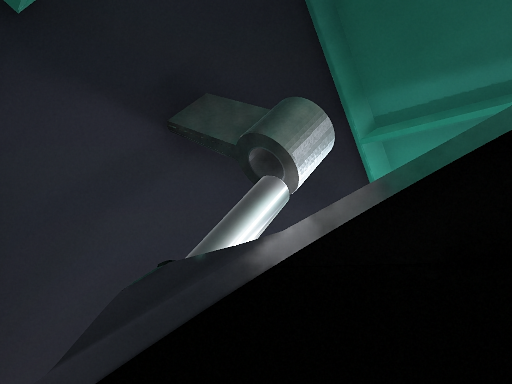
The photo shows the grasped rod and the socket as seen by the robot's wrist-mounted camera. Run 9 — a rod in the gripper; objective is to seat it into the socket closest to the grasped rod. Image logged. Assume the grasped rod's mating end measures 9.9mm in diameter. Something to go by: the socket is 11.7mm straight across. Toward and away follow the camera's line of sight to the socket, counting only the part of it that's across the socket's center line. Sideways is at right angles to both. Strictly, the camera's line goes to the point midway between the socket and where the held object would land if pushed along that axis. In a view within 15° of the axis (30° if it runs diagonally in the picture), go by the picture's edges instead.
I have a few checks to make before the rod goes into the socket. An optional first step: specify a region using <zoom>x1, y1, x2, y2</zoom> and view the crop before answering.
<zoom>190, 140, 340, 290</zoom>
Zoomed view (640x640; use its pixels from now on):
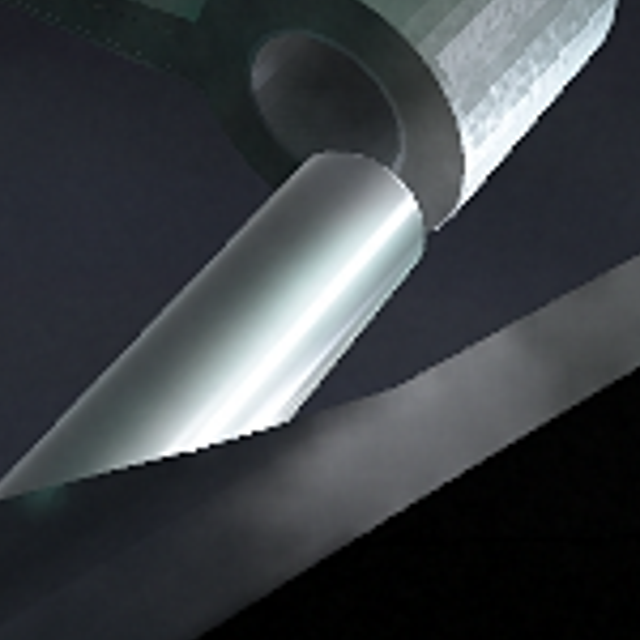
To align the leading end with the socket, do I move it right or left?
Left
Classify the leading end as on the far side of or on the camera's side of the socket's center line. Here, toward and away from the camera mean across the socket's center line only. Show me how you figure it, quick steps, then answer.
Leading end at (366, 205), socket at (324, 110)
Gap along the axis ≈ 1.3 mm
Pushed straight in, it lands at (376, 194)
Its miss has a component of 25.1 px away from the camera
Scale that way ≈ 9.12 px/mm
Offset = 25.1 / 9.12 = 2.8 mm
Answer: Far side
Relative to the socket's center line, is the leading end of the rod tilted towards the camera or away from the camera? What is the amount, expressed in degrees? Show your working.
Leading end at (366, 205)
20 mm back along its center line: (197, 396)
If it were straight, that would be at (185, 404)
The difference has a component of 13.2 px towards the camera
At about 7.69 px/mm, that's 13.2 / 7.69 = 1.7 mm
Its back end leans asin(1.7 / 20) = 5° that way, so its leading end points away from the camera
Answer: 5° away
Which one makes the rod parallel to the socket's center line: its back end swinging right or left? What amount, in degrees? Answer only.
1° left
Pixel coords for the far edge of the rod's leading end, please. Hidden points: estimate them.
(332, 239)
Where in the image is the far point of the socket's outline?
(289, 150)
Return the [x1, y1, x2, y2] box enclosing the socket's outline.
[252, 35, 399, 182]
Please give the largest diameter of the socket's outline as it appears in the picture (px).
177
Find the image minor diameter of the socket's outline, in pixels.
108
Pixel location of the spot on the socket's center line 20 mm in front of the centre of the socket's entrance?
(135, 301)
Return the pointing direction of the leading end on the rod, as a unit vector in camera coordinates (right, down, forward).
[0.53, -0.57, 0.63]
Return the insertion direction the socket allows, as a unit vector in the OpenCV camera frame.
[0.57, -0.60, 0.56]
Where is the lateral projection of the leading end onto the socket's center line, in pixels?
(313, 121)
